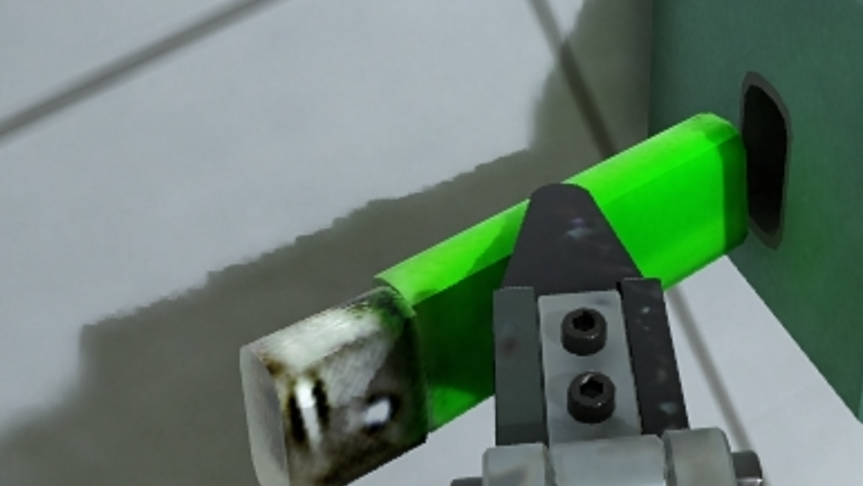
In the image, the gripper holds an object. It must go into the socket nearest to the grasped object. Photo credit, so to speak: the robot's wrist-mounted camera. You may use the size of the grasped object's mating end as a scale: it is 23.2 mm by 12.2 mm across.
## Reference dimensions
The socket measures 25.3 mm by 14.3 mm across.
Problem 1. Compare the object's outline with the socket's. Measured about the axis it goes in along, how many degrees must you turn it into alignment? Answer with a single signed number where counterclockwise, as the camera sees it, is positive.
-6.5 degrees
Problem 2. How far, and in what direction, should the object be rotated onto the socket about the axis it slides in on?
6.5 degrees clockwise
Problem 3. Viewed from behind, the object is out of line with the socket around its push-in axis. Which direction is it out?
Counterclockwise
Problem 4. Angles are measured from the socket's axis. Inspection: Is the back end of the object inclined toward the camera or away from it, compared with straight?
The back end is inclined 12.6° toward the camera.
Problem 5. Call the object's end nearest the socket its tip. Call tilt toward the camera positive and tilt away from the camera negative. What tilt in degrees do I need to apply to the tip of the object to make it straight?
+12.6°
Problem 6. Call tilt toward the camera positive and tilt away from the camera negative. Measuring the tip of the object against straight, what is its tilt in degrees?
-12.6°
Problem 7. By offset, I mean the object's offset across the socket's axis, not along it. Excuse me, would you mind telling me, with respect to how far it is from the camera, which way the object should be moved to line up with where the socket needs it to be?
Nearer the camera
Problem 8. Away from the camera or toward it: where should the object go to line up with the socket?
Toward it
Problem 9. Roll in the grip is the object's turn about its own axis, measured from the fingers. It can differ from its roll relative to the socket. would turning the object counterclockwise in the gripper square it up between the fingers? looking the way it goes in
no
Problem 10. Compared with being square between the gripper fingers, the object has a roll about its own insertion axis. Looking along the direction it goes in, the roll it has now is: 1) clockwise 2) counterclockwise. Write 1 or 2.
2
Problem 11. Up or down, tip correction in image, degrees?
Down 11.1°
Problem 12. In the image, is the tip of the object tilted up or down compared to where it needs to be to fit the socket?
up
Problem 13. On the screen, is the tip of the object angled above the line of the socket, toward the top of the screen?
Yes
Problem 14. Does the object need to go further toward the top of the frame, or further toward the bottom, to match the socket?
Further toward the top
